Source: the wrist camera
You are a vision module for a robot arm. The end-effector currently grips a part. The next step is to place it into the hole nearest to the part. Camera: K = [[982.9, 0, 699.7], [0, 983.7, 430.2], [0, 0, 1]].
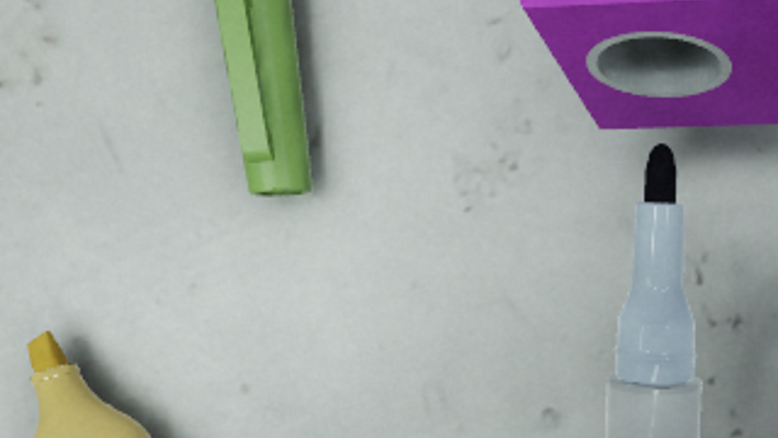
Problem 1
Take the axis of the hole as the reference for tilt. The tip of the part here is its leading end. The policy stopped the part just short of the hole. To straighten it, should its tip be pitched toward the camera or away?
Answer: Its tip should be pitched away from the camera.
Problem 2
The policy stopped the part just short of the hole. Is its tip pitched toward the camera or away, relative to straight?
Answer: Its tip is pitched toward the camera.
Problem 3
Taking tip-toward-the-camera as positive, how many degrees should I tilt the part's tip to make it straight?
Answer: -18 degrees
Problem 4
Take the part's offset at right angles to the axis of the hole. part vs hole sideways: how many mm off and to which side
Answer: 0.6 mm, right
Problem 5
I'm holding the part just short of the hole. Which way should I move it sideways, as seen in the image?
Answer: Left.
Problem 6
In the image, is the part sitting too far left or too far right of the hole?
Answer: Right
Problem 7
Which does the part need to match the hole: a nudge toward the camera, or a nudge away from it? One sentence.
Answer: It needs a nudge toward the camera.
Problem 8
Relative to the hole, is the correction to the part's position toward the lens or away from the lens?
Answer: Toward the lens
